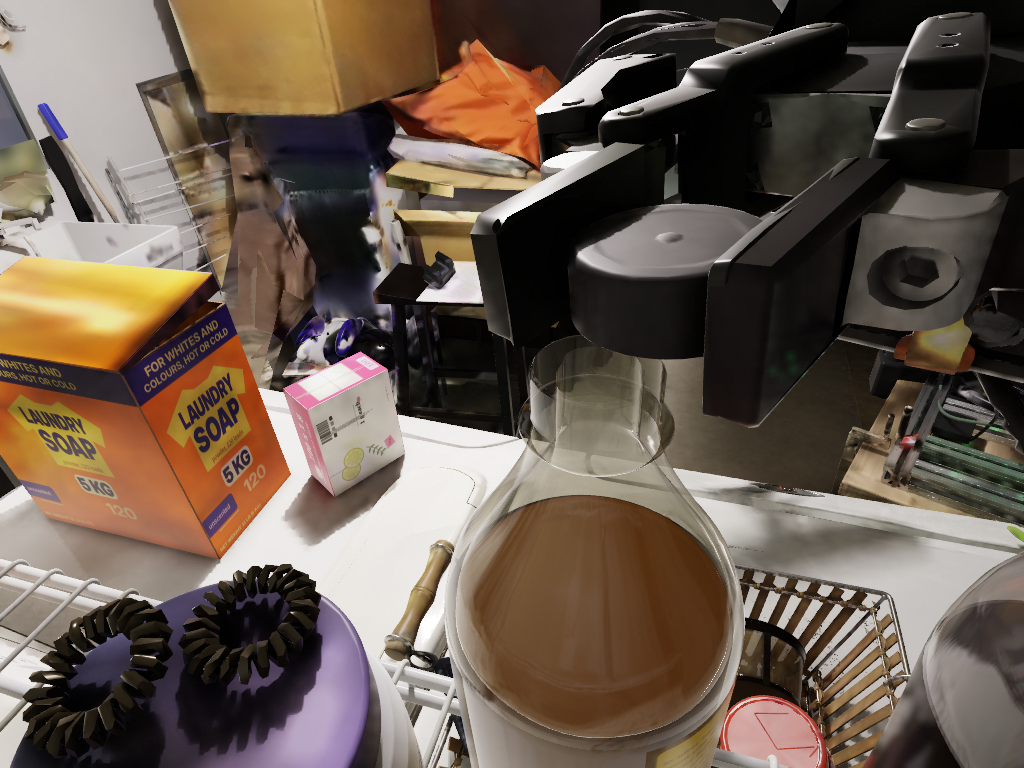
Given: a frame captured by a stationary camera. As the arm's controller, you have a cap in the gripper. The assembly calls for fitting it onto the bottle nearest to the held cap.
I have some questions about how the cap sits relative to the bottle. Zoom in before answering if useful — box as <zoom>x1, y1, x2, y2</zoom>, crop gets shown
<zoom>460, 110, 920, 570</zoom>
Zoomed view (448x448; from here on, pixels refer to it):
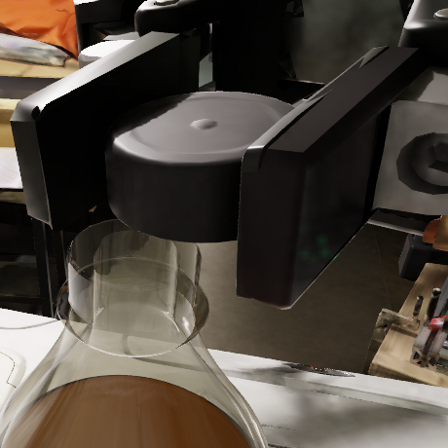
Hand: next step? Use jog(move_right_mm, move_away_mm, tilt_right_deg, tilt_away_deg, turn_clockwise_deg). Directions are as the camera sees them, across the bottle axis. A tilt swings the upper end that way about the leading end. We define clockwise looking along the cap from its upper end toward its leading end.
jog(-11.2, 4.4, 4, 1, 0)
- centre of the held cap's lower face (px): x=203, y=192
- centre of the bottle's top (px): x=132, y=248
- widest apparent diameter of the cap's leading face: 197 px
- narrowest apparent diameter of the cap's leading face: 92 px
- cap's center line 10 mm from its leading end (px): x=203, y=133
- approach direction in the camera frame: [0.06, 0.83, 0.56]
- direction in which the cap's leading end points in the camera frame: [0.14, 0.82, 0.56]
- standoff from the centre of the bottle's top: 14.0 mm
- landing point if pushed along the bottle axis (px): x=195, y=265
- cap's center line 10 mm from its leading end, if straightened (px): x=208, y=132
